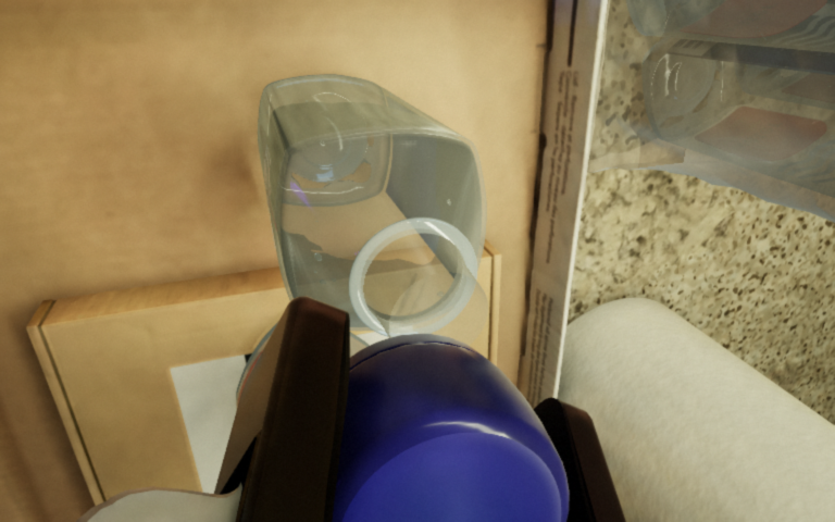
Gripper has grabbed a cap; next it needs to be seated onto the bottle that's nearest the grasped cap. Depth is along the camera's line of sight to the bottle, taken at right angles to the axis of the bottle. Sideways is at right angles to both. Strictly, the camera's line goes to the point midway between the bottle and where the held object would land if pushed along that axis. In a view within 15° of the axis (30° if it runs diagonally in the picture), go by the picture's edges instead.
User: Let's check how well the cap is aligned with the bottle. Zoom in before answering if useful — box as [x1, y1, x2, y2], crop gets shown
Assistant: [100, 2, 620, 522]
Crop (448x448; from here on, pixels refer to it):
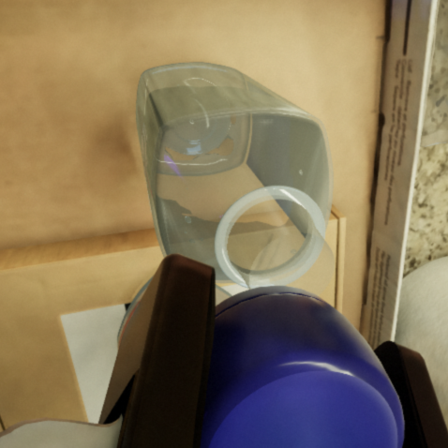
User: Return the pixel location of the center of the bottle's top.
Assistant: (292, 273)
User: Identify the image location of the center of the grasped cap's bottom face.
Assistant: (267, 366)
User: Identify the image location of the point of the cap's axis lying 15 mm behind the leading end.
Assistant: (290, 423)
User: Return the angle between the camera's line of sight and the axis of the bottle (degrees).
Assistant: 37.4 degrees
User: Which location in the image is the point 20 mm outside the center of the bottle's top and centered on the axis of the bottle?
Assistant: (323, 321)
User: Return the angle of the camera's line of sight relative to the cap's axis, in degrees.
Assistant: 33.9 degrees
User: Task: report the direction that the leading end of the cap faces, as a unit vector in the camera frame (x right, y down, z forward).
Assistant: [-0.23, -0.25, 0.94]
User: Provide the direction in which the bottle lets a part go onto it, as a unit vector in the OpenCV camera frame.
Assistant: [-0.30, -0.42, 0.86]
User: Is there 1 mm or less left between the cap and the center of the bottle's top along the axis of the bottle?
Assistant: no
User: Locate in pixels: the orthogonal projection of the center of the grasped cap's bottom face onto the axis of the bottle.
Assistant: (357, 373)
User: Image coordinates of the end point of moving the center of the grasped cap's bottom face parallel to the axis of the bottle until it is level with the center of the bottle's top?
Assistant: (223, 261)
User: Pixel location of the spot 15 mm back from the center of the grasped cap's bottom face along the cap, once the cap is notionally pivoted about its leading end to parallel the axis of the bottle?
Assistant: (297, 438)
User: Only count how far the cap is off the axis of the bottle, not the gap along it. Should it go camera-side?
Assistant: No.
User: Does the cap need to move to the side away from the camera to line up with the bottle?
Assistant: Yes
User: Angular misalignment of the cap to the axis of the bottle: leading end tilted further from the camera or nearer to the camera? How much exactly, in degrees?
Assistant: further, 11.7 degrees
